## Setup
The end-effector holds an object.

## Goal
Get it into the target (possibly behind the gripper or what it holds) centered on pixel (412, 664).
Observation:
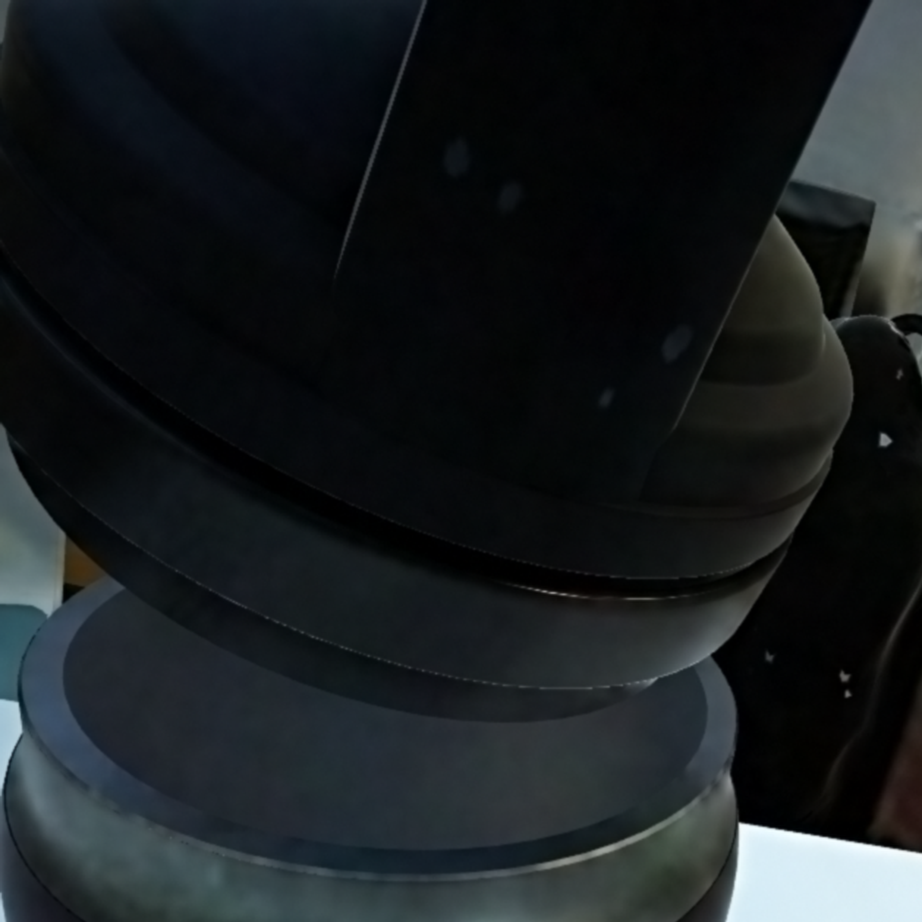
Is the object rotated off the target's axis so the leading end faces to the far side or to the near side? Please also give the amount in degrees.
12° to the far side
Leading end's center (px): (395, 482)
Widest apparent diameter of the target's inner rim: 646 px
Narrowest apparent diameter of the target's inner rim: 307 px
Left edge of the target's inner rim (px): (69, 638)
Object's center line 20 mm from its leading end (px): (457, 314)
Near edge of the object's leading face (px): (358, 701)
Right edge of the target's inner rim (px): (704, 685)
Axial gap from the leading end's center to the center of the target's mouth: 21.9 mm
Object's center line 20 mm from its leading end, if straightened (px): (405, 284)
